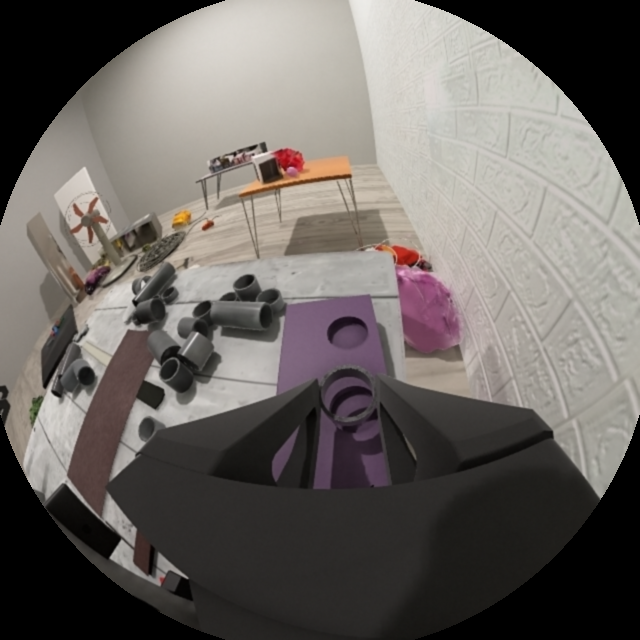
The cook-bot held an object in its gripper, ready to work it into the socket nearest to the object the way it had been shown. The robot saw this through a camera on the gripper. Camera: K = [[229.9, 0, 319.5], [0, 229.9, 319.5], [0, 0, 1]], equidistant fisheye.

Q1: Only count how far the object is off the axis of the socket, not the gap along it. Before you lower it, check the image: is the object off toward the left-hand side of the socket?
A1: Yes

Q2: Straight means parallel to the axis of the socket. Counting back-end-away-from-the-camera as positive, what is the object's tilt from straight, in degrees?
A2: -5 degrees

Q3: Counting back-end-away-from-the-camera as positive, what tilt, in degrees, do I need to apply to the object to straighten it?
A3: 5 degrees

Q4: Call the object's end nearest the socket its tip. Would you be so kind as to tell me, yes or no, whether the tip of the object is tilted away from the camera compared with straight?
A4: Yes
